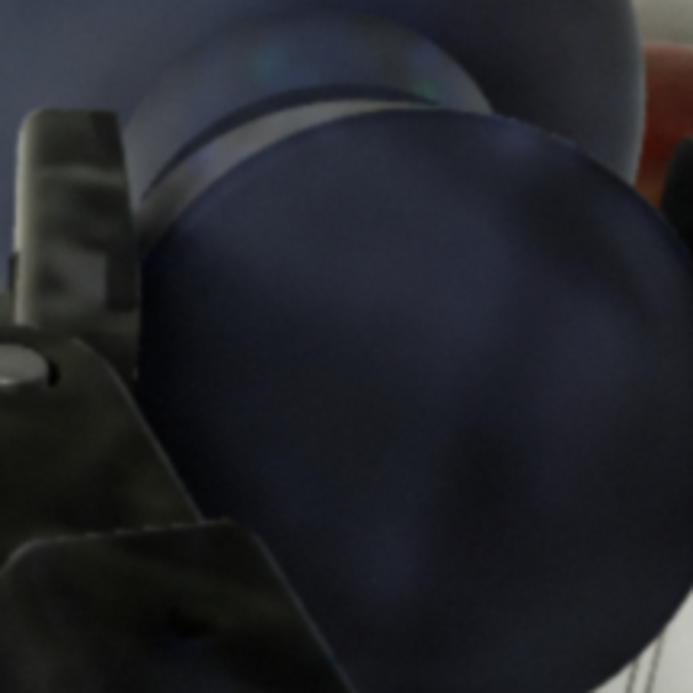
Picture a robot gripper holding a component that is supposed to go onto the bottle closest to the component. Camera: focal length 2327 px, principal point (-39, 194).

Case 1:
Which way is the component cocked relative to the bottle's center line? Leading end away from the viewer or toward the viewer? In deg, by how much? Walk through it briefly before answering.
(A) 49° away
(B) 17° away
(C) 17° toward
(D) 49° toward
Leading end at (352, 375)
20 mm back along its center line: (400, 414)
If it were straight, that would be at (388, 501)
The difference has a component of 74.0 px toward the viewer
At about 12.93 px/mm, that's 74.0 / 12.93 = 5.7 mm
Its rear end leans asin(5.7 / 20) = 17° that way, so its leading end points away from the viewer
=> B

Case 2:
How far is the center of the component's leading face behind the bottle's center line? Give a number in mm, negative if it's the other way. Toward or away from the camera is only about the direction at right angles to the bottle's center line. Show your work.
Leading end at (352, 375), bottle at (335, 291)
Gap along the axis ≈ 15.4 mm
Pushed straight on, it lands at (330, 294)
Its miss has a component of 2.0 px away from the viewer
Scale that way ≈ 10.99 px/mm
Offset = 2.0 / 10.99 = 0.2 mm
=> +0.2

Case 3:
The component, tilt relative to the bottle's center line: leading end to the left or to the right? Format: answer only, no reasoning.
Left

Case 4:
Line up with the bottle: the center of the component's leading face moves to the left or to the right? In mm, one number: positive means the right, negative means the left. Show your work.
Leading end at (352, 375), bottle at (335, 291)
Gap along the axis ≈ 15.4 mm
Pushed straight on, it lands at (330, 294)
Its miss has a component of 5.8 px to the left
Scale that way ≈ 12.16 px/mm
Offset = 5.8 / 12.16 = 0.5 mm
=> +0.5

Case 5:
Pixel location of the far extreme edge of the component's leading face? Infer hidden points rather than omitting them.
(436, 633)

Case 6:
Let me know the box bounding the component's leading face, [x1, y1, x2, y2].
[78, 100, 627, 646]

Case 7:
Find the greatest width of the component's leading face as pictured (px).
552 px

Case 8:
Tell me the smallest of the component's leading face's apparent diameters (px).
542 px

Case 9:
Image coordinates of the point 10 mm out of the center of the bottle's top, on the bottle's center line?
(349, 342)

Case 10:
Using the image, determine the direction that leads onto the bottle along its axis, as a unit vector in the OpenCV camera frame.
[0.03, -0.36, 0.93]
